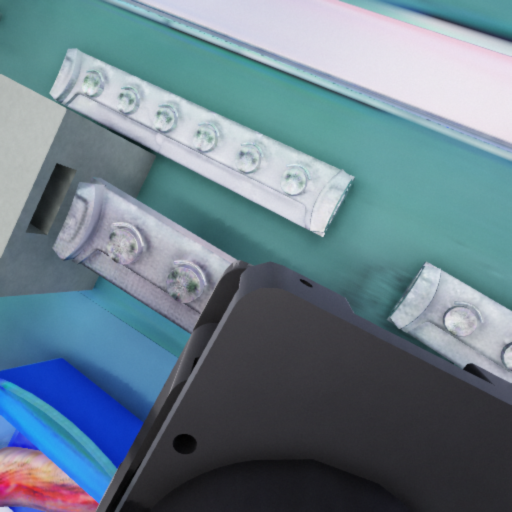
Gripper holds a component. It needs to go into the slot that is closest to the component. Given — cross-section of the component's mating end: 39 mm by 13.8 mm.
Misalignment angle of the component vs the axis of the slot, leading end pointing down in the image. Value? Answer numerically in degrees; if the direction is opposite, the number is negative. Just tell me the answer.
0
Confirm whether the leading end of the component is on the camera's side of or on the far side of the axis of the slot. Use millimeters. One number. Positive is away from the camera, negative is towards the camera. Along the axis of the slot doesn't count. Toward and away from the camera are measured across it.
-19.4
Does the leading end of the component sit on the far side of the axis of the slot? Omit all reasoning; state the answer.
No
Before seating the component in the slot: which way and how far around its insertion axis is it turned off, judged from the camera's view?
counterclockwise 7°
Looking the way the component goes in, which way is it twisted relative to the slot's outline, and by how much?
Counterclockwise, 7°
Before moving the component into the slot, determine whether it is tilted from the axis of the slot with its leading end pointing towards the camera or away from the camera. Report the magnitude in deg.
8° towards
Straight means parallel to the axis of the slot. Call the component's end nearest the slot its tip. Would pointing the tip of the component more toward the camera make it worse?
Yes
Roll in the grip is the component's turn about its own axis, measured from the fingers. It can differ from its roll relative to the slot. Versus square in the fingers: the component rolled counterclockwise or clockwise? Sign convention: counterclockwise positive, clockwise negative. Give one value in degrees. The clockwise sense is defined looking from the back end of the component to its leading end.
-1
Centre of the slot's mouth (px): [51, 200]
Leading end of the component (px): [75, 214]
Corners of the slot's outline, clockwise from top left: [56, 163], [77, 170], [47, 234], [25, 232]
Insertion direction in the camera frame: [-0.84, -0.47, 0.26]
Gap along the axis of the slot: 33.3 mm
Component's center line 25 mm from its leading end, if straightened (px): [116, 240]
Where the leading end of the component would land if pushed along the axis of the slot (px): [25, 184]
